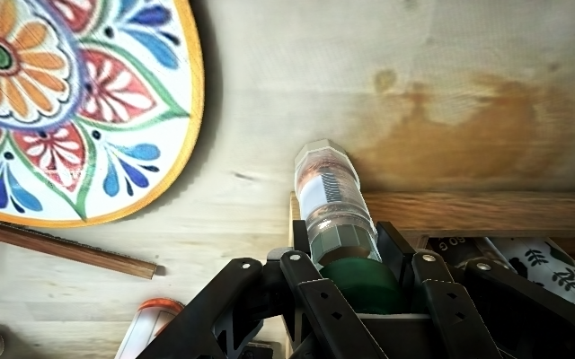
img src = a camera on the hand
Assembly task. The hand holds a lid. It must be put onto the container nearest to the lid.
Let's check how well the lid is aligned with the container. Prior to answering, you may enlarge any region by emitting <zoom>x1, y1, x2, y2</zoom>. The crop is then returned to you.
<zoom>250, 190, 410, 350</zoom>
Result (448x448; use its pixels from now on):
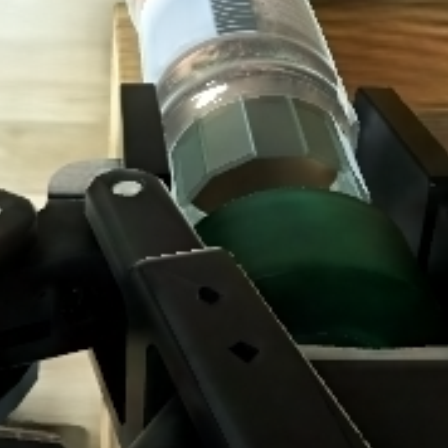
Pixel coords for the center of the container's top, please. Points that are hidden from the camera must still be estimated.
(272, 221)
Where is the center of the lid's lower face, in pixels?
(287, 282)
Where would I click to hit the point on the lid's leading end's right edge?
(413, 257)
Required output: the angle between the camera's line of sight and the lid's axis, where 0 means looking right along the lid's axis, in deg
48 degrees
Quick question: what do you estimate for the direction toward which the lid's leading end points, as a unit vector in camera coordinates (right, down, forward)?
[0.00, -0.45, 0.89]
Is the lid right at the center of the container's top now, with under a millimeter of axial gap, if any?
no
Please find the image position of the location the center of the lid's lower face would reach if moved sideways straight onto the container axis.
(290, 293)
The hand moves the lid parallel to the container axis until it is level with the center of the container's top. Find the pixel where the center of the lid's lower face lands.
(269, 211)
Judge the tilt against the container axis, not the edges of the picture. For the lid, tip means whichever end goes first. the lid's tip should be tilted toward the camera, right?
yes
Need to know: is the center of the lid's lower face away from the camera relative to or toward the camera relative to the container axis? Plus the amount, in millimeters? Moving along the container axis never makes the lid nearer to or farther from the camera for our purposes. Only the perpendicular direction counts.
toward, 2.7 mm
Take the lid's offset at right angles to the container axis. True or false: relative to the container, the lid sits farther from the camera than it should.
False
